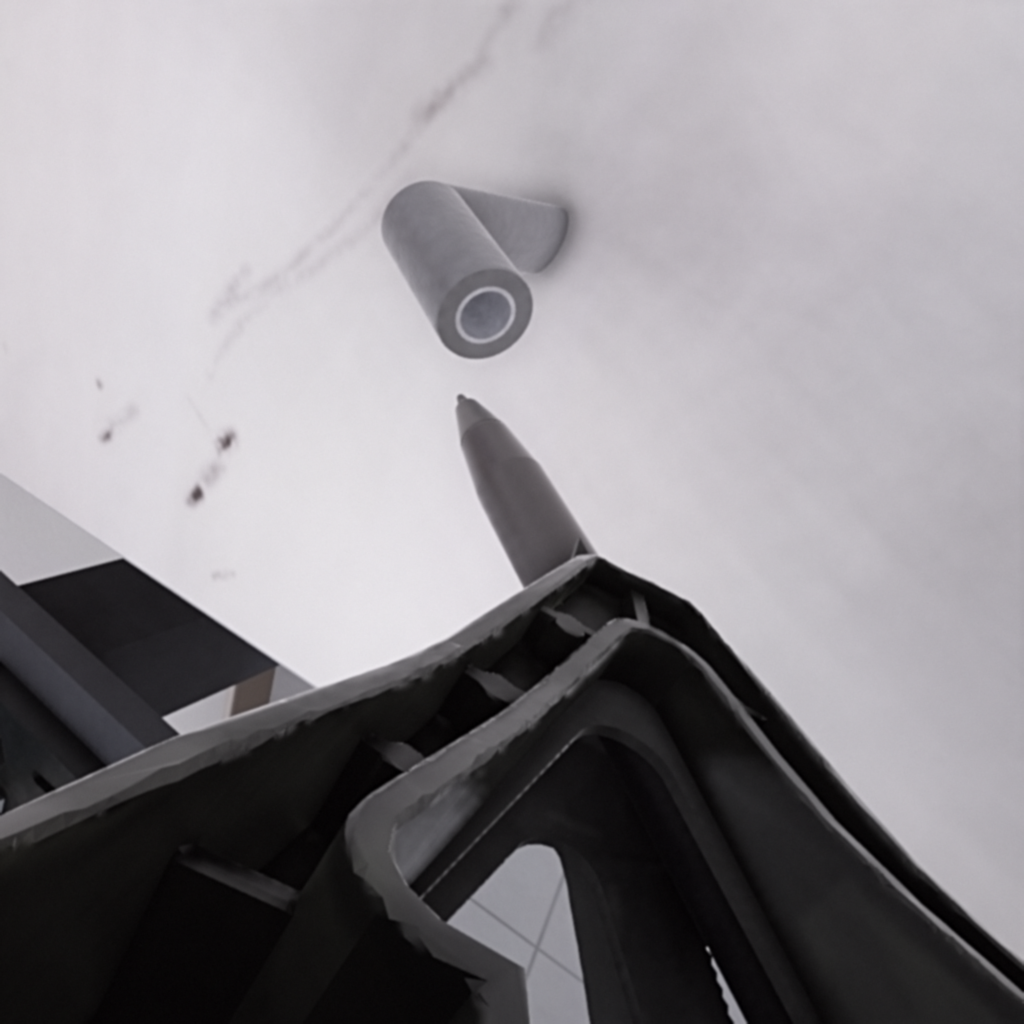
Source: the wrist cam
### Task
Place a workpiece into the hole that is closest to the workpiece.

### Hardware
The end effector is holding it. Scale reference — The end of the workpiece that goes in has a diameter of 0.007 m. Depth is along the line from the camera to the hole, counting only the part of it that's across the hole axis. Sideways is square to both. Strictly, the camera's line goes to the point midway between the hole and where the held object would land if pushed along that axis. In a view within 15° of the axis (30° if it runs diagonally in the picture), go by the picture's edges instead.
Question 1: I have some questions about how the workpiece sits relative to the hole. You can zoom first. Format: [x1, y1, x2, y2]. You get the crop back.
[290, 250, 600, 560]
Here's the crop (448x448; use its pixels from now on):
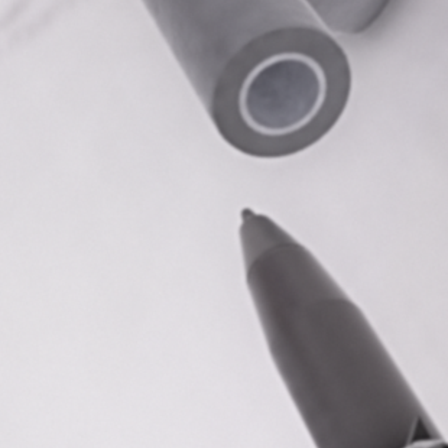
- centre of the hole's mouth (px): (283, 94)
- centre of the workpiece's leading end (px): (245, 210)
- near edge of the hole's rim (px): (266, 66)
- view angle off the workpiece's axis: 36 degrees
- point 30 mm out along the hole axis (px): (397, 265)
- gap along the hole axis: 11.1 mm
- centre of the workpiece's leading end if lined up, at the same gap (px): (321, 151)
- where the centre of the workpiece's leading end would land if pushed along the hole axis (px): (211, 151)
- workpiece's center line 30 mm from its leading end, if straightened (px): (359, 412)
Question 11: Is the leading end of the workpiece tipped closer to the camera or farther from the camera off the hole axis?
farther
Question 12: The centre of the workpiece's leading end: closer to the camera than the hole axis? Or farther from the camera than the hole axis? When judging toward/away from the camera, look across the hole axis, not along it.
farther
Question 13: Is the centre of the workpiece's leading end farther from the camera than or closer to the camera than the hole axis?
farther
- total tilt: 4 degrees
